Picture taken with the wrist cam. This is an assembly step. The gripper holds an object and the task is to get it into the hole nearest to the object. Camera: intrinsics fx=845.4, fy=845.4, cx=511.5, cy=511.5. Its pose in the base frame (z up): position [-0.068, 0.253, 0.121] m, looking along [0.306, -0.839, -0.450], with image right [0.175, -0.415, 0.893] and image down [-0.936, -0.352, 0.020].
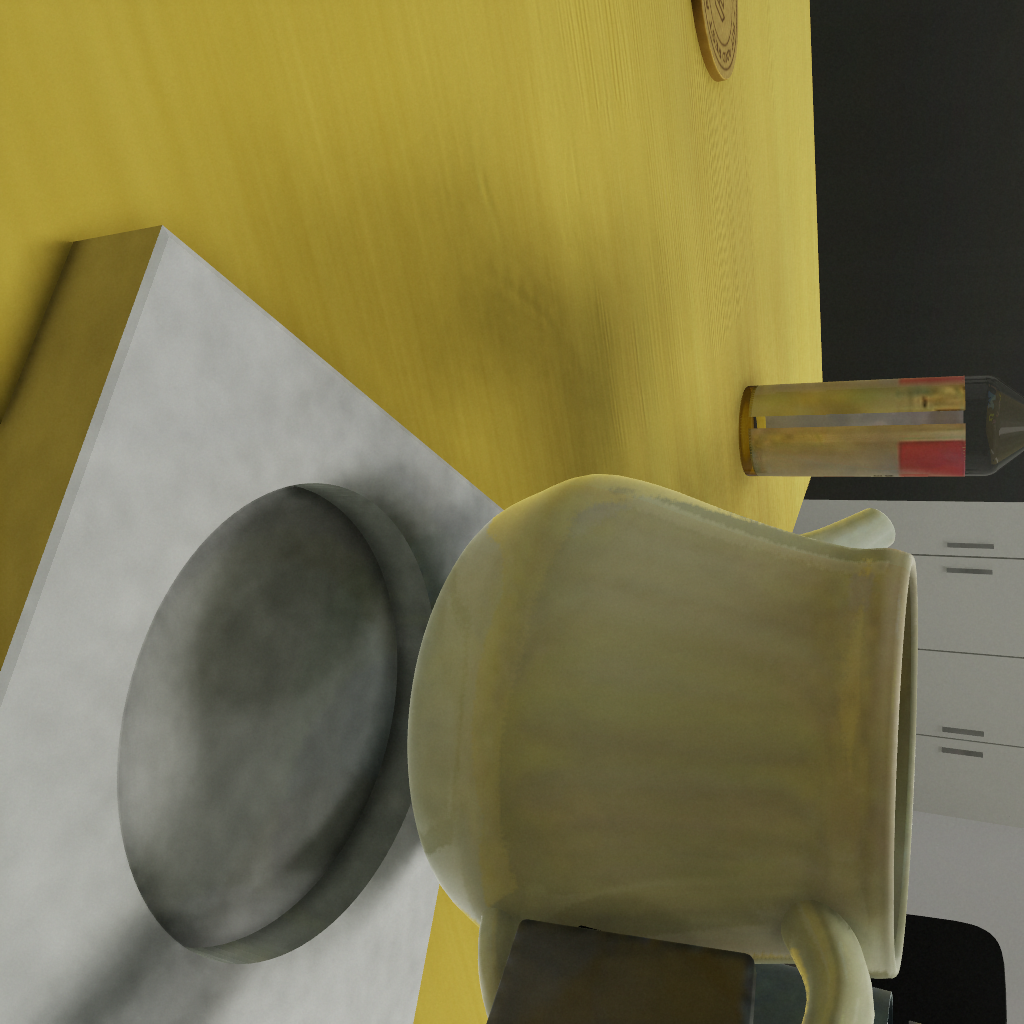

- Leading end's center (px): (500,696)
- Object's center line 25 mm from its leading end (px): (623,714)
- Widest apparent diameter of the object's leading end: 359 px
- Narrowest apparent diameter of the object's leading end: 164 px
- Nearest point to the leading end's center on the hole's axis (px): (437,731)
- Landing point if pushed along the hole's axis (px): (388,681)
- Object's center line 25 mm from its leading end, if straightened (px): (624,713)
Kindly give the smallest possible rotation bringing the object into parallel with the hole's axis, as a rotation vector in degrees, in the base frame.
[1, 1, 0]
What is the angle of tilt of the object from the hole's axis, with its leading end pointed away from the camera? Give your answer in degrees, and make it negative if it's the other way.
+1
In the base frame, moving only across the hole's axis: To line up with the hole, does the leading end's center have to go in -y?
No
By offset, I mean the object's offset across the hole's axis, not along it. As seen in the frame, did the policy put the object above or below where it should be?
Above
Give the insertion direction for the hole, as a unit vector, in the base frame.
[0.00, 0.00, -1.00]
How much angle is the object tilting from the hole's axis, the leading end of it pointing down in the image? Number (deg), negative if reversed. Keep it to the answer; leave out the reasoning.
-1
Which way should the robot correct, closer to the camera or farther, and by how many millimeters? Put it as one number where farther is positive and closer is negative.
-21.6 mm
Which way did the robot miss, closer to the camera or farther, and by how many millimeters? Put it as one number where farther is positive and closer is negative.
+21.6 mm
